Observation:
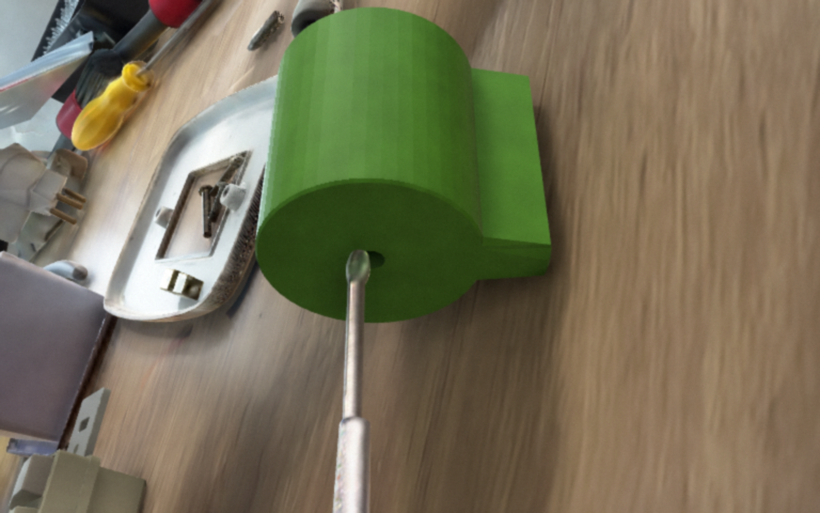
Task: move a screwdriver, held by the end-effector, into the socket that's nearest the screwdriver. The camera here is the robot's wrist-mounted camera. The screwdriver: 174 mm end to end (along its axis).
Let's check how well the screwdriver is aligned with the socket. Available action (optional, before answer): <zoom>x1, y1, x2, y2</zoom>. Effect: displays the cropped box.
<zoom>230, 170, 450, 390</zoom>
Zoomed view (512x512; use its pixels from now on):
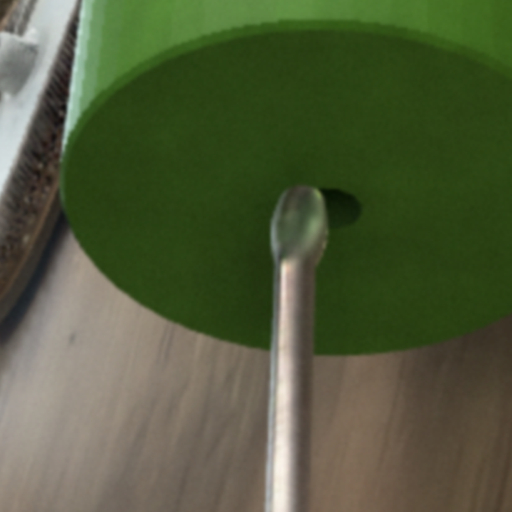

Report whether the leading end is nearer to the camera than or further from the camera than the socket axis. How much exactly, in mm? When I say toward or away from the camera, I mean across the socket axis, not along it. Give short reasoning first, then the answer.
Leading end at (301, 198), socket at (328, 209)
Gap along the axis ≈ 1.0 mm
Pushed straight in, it lands at (302, 187)
Its miss has a component of 20.3 px nearer to the camera
Scale that way ≈ 8.2 px/mm
Offset = 20.3 / 8.2 = 2.5 mm
Final answer: Nearer, 2.5 mm

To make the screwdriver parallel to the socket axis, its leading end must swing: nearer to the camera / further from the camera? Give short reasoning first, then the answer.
Leading end at (301, 198)
20 mm back along its center line: (291, 419)
If it were straight, that would be at (292, 426)
The difference has a component of 7.5 px nearer to the camera
At about 7.79 px/mm, that's 7.5 / 7.79 = 1.0 mm
Its rear end leans asin(1.0 / 20) = 3° that way, so its leading end points further from the camera
Final answer: Nearer

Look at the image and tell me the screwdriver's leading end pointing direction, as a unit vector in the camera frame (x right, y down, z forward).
[0.00, -0.75, 0.66]

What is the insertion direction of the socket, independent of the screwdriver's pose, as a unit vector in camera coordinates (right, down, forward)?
[0.00, -0.79, 0.62]
